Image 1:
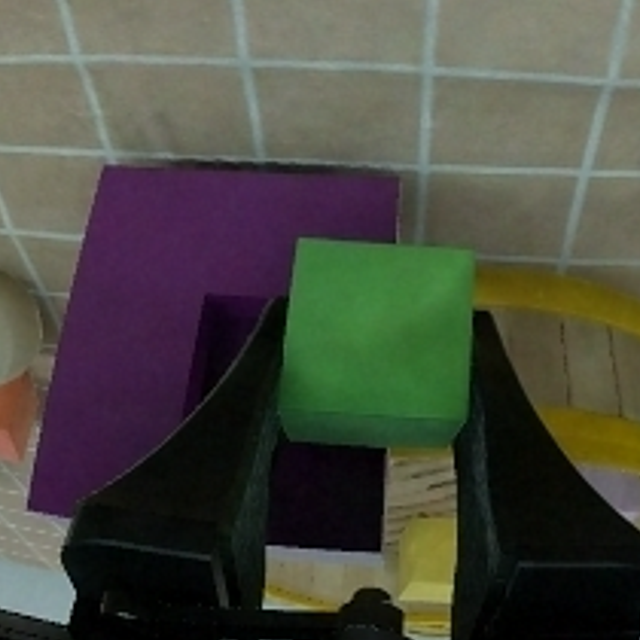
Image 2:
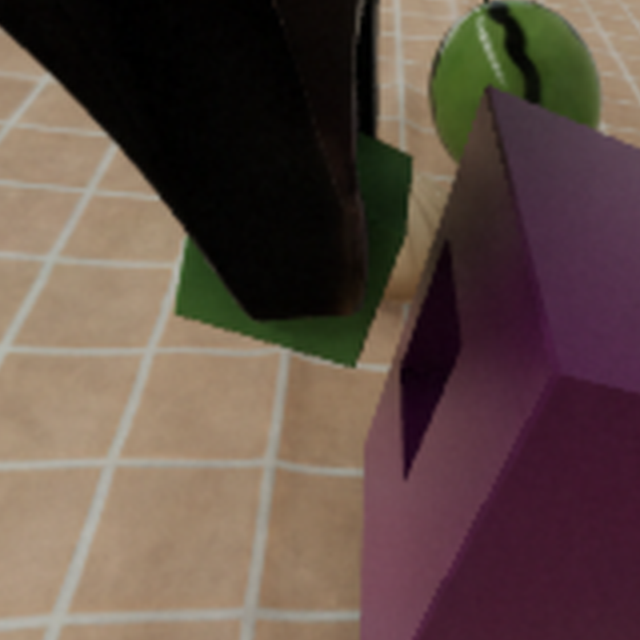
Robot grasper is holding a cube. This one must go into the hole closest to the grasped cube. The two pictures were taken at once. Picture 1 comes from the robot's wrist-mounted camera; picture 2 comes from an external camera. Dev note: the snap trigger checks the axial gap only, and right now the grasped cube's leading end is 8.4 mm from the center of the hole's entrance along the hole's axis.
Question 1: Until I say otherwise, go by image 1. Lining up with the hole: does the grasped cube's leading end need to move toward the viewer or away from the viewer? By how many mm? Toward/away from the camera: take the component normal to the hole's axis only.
11.1 mm away
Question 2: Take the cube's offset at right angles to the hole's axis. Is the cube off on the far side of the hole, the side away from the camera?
No
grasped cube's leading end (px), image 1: (374,373)
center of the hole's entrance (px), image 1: (266,366)
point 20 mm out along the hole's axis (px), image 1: (253,336)
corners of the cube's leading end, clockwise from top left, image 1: (301,297), (454,307), (451,451), (288,441)
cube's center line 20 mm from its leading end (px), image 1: (378,347)
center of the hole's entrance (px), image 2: (425,358)
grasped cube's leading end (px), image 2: (385,261)
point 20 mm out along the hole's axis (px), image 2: (317,332)
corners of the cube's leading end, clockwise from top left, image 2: (415,153), (407,234), (354,373), (368,282)
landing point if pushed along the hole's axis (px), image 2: (425,273)
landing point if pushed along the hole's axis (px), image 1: (375,384)
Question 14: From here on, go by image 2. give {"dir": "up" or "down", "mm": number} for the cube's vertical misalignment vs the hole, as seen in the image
{"dir": "up", "mm": 16.5}
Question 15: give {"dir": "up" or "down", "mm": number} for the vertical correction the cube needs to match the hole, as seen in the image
{"dir": "down", "mm": 16.5}
